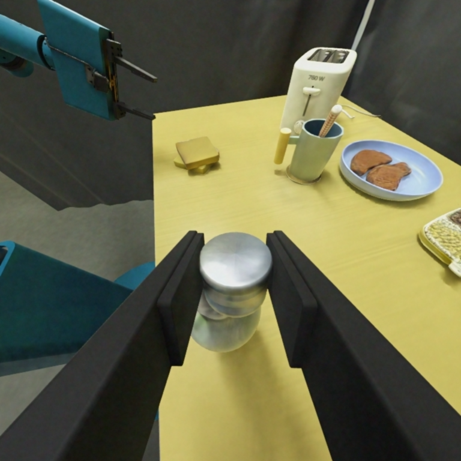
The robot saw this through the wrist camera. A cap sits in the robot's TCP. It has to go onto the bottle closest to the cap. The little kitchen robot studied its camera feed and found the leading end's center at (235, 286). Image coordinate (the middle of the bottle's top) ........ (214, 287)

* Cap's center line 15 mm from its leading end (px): (235, 265)
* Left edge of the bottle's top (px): (188, 287)
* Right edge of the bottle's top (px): (240, 287)
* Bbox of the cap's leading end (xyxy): [204, 263, 266, 318]
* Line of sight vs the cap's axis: 33°
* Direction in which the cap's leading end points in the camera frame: [0.02, 0.79, 0.61]
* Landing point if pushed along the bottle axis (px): (235, 290)

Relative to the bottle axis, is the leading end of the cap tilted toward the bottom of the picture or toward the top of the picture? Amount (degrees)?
20° down

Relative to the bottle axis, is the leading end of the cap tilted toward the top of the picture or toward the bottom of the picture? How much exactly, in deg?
20° down

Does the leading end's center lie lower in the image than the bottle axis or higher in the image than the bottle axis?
Lower

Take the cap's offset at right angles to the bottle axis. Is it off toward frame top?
No
